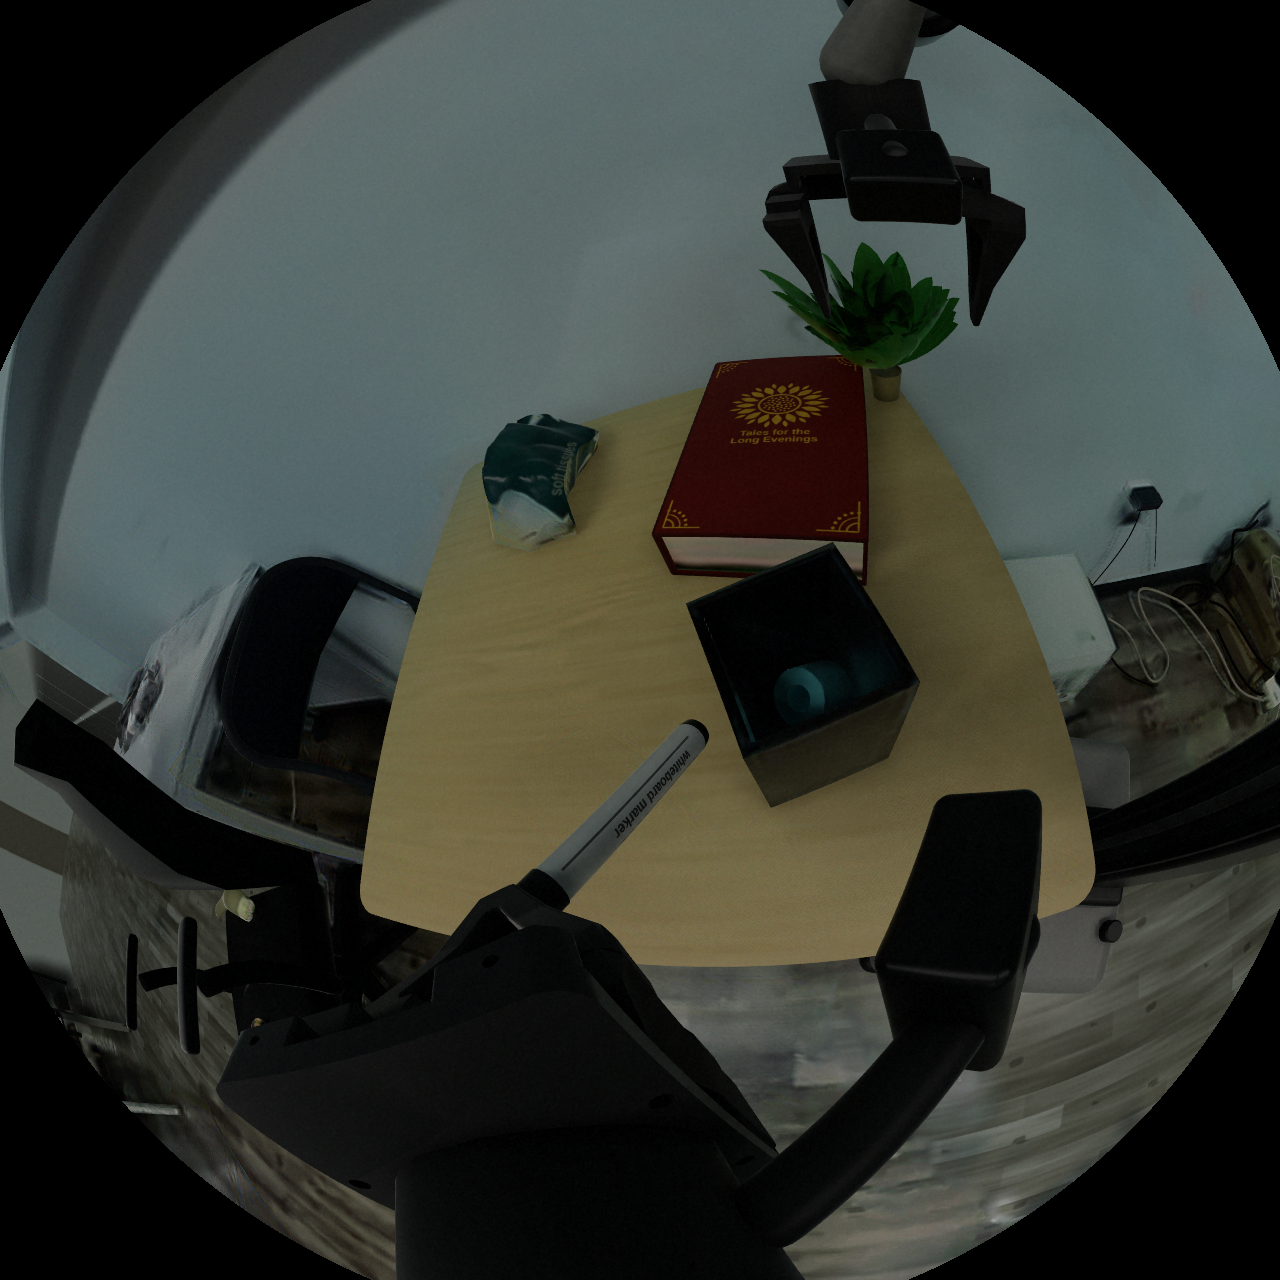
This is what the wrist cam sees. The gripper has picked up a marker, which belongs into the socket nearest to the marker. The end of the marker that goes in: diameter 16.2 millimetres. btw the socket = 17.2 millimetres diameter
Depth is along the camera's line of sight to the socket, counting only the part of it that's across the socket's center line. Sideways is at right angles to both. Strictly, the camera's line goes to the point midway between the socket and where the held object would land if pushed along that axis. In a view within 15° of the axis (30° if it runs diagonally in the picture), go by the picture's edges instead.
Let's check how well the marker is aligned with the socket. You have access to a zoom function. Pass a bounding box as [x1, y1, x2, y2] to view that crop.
[550, 580, 880, 910]
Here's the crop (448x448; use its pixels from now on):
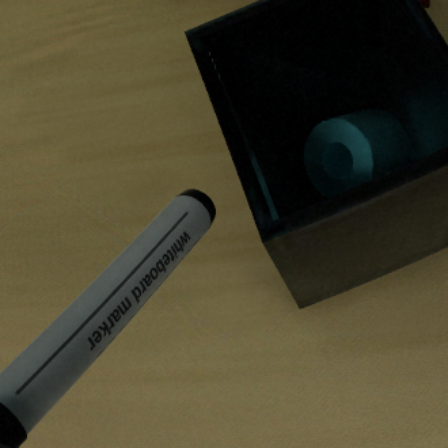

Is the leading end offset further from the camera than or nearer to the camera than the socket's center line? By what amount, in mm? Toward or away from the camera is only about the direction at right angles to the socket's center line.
2.8 mm nearer

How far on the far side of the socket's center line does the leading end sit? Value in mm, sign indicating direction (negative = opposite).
-2.8

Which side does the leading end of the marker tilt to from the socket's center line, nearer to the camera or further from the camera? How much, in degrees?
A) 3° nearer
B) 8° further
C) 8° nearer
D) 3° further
B
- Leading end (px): (198, 205)
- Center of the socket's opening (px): (337, 160)
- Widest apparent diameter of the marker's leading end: 42 px
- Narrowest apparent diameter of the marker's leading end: 30 px
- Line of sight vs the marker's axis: 45°
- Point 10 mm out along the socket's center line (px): (324, 165)
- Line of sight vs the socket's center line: 35°
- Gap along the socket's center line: 90.7 mm
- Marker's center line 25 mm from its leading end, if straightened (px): (143, 222)
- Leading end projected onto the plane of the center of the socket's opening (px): (341, 157)
